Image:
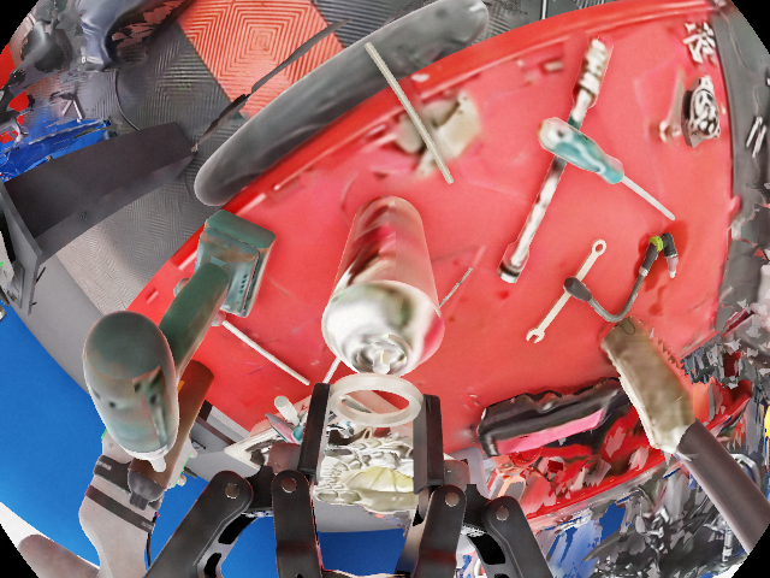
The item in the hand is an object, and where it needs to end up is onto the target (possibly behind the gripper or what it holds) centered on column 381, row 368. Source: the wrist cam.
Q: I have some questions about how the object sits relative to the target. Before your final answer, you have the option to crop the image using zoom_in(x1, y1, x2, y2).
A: zoom_in(330, 300, 480, 450)
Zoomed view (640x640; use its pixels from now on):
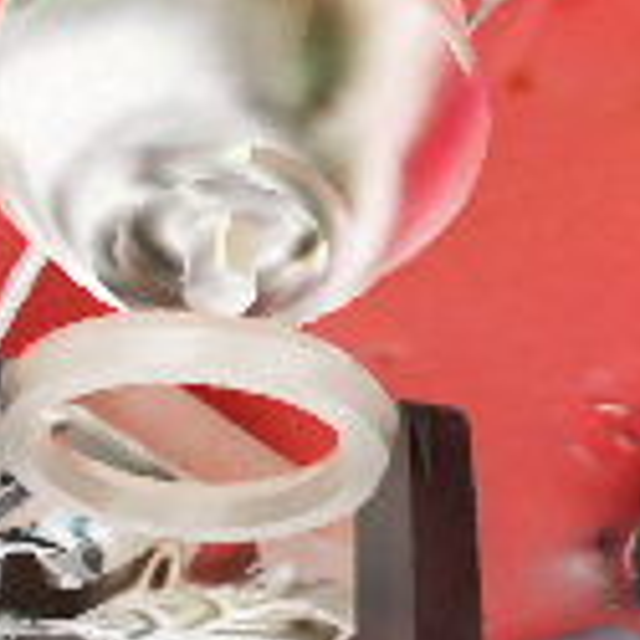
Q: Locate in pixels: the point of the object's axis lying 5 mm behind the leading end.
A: [190, 459]
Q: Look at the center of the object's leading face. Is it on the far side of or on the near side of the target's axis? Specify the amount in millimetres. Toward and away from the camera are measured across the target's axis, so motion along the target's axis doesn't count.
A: near side, 2.5 mm
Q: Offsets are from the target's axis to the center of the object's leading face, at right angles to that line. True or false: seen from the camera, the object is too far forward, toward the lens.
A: True
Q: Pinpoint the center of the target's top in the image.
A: [218, 293]
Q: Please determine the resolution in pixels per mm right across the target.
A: 9.1
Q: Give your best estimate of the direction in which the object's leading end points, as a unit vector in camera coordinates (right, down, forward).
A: [0.05, -0.65, 0.76]
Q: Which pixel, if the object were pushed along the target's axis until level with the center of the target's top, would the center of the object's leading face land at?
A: [202, 277]
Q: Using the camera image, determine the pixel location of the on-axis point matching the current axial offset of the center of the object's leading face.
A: [212, 430]
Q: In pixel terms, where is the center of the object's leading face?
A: [194, 415]
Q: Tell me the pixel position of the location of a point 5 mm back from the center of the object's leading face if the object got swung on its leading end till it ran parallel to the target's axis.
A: [191, 455]
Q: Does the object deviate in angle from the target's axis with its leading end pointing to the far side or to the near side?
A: near side
